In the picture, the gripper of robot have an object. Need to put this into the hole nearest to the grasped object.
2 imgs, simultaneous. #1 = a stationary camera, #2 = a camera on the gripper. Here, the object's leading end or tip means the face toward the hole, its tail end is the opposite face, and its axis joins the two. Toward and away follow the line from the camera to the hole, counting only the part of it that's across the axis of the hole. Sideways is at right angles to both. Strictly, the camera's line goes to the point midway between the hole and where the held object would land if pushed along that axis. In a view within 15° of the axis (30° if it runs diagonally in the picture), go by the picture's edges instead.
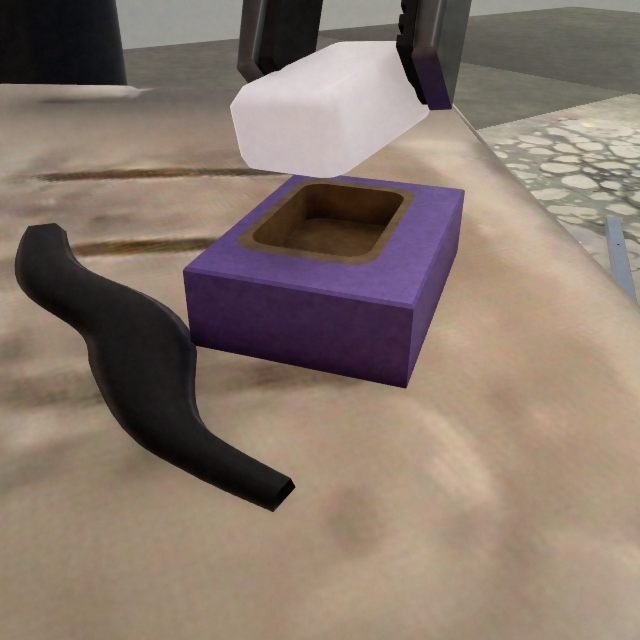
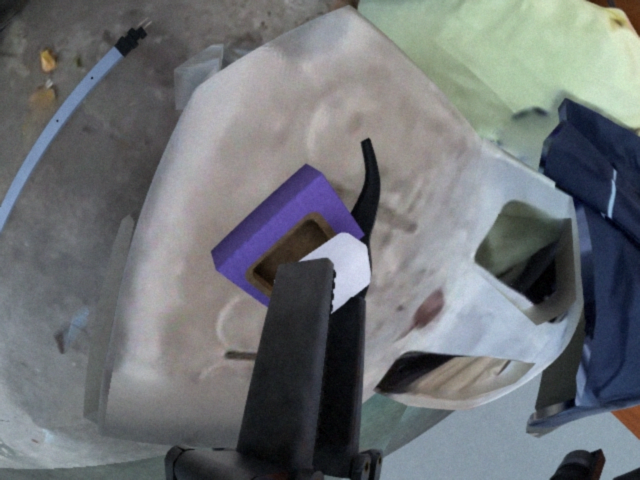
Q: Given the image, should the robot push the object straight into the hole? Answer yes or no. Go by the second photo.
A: No. Swing the object's tail end 7° to the left and 7° toward the viewer, pivoting on its leading end. Roll it 17° anticlockwise, as seen from its tail end. Move the object 4.0 mm to the left and 3.4 mm away from the viewer. Then guide it straight in.
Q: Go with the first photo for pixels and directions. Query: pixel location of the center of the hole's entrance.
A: (333, 215)
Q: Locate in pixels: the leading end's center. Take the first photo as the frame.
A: (341, 142)
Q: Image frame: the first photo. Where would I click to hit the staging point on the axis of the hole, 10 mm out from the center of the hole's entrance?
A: (333, 173)
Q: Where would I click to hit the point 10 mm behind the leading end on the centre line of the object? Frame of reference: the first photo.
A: (334, 94)
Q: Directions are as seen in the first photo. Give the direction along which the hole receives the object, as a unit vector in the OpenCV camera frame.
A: [0.00, 0.86, 0.52]
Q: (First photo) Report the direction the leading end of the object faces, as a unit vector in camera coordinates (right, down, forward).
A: [0.15, 0.82, 0.56]
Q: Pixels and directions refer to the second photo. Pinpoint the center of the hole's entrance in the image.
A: (295, 260)
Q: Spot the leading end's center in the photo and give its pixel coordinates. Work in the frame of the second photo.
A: (315, 271)
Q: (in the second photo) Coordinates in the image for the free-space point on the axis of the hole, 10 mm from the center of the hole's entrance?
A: (303, 270)
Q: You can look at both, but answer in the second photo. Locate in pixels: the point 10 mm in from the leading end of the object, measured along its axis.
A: (328, 284)
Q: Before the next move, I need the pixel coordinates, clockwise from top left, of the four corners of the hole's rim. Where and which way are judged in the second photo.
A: (248, 273), (312, 214), (338, 247), (281, 299)
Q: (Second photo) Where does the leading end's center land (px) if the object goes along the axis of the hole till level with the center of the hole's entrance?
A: (298, 250)
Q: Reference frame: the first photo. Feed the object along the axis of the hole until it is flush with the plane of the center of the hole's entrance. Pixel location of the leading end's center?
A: (339, 223)
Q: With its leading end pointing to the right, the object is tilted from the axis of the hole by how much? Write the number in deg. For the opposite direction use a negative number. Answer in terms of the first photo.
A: 9
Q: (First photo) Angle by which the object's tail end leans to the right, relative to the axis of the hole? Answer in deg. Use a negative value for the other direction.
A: -9
